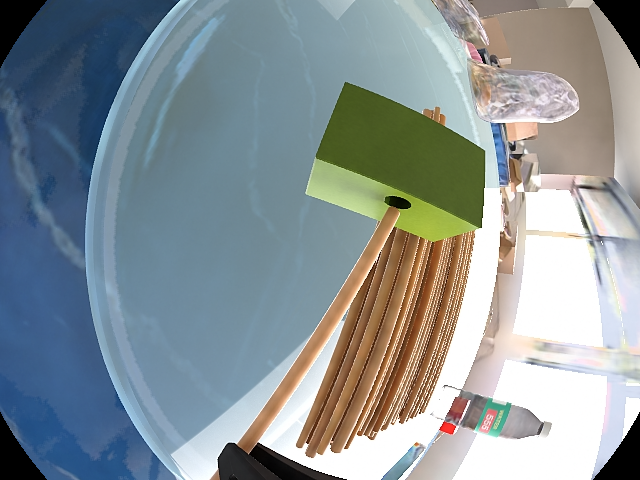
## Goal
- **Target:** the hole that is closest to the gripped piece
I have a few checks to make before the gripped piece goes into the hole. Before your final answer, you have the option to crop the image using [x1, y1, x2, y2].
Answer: [340, 170, 440, 270]
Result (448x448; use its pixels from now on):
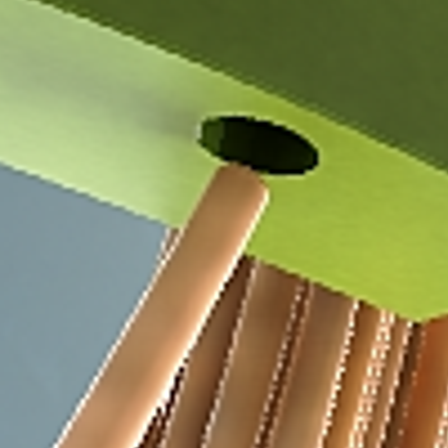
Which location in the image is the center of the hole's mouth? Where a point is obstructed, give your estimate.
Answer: (257, 147)
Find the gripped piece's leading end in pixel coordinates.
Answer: (246, 175)
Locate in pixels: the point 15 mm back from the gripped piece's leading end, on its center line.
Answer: (165, 323)
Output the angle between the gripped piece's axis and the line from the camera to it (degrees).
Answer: 68
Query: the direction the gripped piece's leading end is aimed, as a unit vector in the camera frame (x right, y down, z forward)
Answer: [0.52, -0.85, 0.13]
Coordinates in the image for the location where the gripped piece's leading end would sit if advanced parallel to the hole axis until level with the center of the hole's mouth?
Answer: (252, 147)
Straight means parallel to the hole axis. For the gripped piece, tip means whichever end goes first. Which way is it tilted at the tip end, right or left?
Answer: right
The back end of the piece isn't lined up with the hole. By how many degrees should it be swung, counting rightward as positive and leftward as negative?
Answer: +14°
